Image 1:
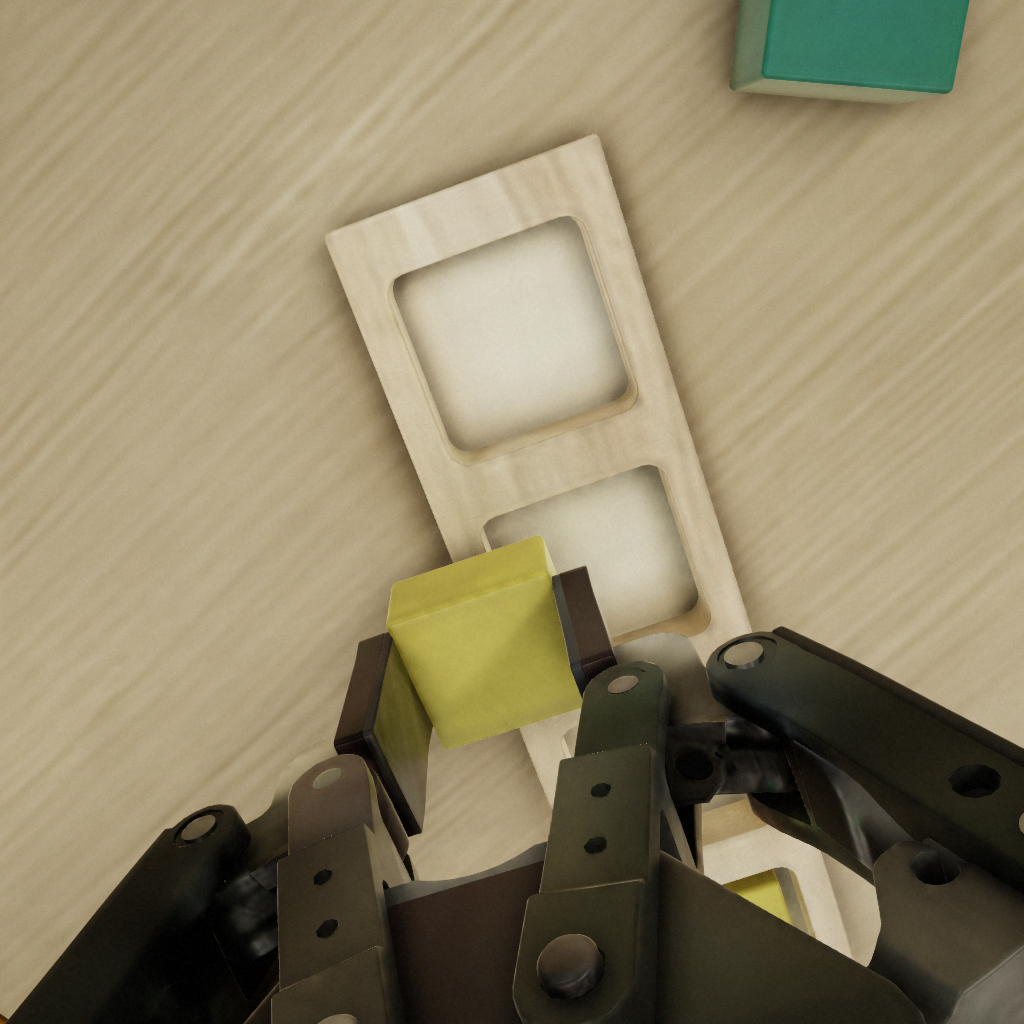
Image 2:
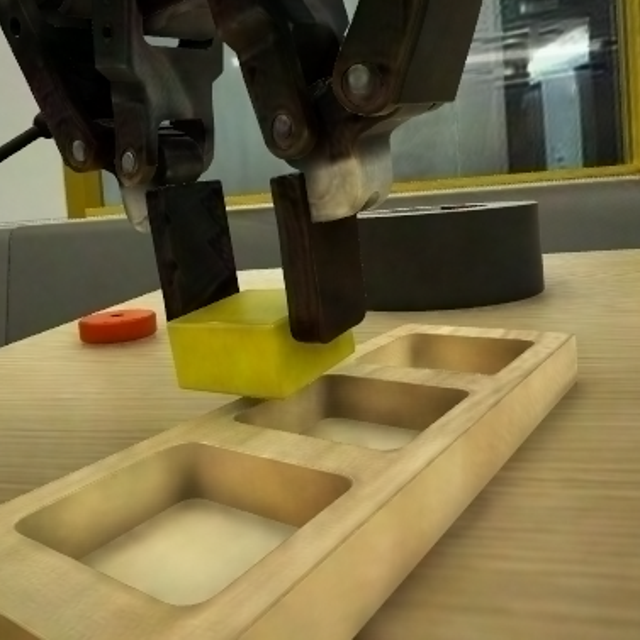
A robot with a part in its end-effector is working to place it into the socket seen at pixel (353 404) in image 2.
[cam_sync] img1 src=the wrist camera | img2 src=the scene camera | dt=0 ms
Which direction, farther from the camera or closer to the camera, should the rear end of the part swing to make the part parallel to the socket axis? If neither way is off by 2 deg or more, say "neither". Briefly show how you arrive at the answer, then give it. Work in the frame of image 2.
If it were straight, the part would be seen about 75° from end-on
It's seen about 72° from end-on
Its rear end leans 75 - 72 = 3° closer to the camera, so its leading end points farther from the camera
So: farther
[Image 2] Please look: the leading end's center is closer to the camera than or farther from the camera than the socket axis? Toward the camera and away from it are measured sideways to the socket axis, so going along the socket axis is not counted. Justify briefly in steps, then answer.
Image 2: leading end at [268, 371], socket at [353, 404]
Image 1: leading end at [492, 621], socket at [598, 577]
Let g be the gap along the axis, d the offset away from image 2's camera, and s the offset to the right in image 2
s ≈ -18.6 mm
In image 2 it looks 8.5 mm out along the axis: 0.95 g + 0.31 d + 0.02 s = 8.5
In image 1 it looks 2.0 mm out along the axis: 0.38 g - 0.74 d - 0.56 s = 2.0
Solving: g = 4.8 mm, d = 13.8 mm
So: farther
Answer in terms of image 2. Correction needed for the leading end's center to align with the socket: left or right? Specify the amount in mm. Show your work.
Leading end at [268, 371], socket at [353, 404]
Gap along the axis ≈ 4.9 mm
Pushed straight in, it lands at [270, 391]
Its miss has a component of 81.5 px left
Scale that way ≈ 4.38 px/mm
Offset = 81.5 / 4.38 = 18.6 mm
So: 18.6 mm right
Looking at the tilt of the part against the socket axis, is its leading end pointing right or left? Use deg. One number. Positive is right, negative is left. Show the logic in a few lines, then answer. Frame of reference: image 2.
Leading end at [268, 371]
10 mm back along its center line: [261, 331]
If it were straight, that would be at [265, 330]
The difference has a component of 3.8 px left
At about 4.19 px/mm, that's 3.8 / 4.19 = 0.9 mm
Its rear end leans asin(0.9 / 10) = 5° that way, so its leading end points right
So: +5
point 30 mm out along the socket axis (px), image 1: [617, 638]
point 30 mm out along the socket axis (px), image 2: [342, 267]
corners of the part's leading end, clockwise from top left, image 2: [176, 390], [256, 347], [358, 352], [284, 403]
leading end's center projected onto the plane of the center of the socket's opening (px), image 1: [491, 611]
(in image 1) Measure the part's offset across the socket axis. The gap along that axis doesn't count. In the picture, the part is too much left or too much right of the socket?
Too much left
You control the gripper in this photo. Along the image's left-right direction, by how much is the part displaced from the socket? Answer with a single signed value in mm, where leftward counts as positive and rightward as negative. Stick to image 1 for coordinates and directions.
+22.9 mm
